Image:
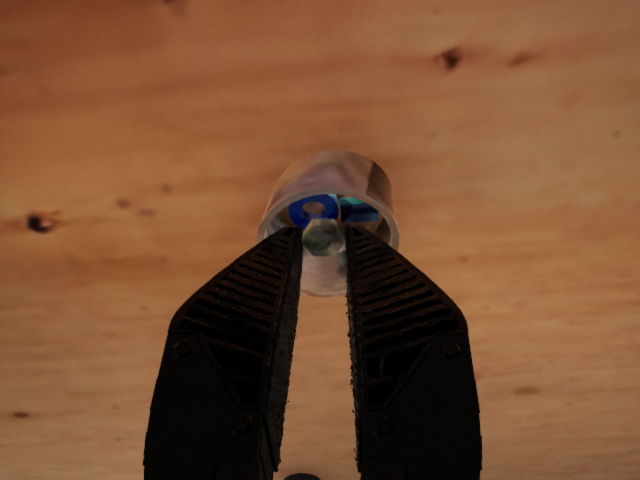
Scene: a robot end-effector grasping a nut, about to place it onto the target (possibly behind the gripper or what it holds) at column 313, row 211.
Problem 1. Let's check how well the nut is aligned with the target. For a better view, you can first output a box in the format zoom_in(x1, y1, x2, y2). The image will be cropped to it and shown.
zoom_in(260, 160, 390, 290)
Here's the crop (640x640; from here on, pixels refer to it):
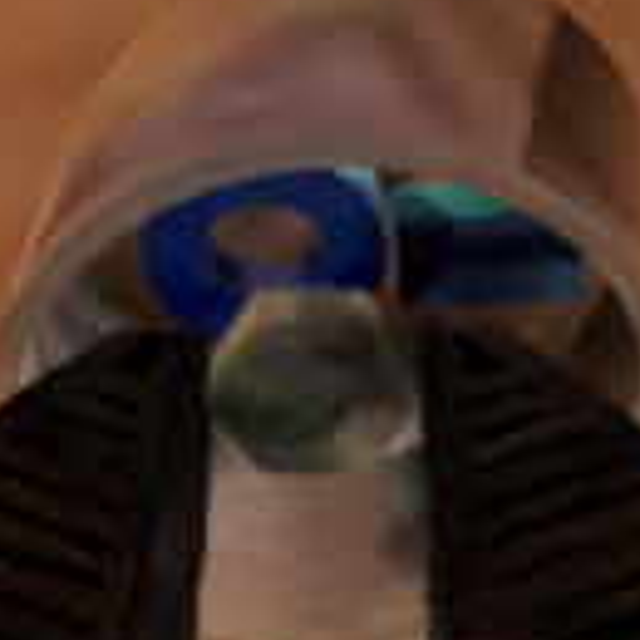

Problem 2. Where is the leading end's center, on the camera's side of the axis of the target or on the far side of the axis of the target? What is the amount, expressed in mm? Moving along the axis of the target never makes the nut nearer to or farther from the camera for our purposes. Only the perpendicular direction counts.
Far side, 2.4 mm

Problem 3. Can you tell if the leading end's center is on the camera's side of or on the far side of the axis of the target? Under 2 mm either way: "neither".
Far side

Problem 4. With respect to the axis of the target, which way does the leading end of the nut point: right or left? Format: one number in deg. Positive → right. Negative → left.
1

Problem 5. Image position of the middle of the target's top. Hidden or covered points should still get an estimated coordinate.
[264, 254]

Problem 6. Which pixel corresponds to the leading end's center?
[313, 354]

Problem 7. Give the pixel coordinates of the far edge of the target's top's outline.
[263, 351]

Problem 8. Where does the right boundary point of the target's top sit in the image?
[389, 257]

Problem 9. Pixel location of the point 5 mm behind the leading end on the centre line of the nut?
[311, 411]

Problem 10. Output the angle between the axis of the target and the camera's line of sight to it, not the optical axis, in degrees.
38°

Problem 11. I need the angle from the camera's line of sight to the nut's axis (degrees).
44°

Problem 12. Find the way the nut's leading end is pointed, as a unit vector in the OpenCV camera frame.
[0.03, -0.71, 0.70]

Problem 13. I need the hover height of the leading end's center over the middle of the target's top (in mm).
7.0 mm

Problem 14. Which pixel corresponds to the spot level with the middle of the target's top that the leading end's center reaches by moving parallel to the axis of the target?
[314, 286]

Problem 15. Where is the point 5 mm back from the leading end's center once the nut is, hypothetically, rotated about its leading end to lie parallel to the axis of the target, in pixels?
[313, 406]
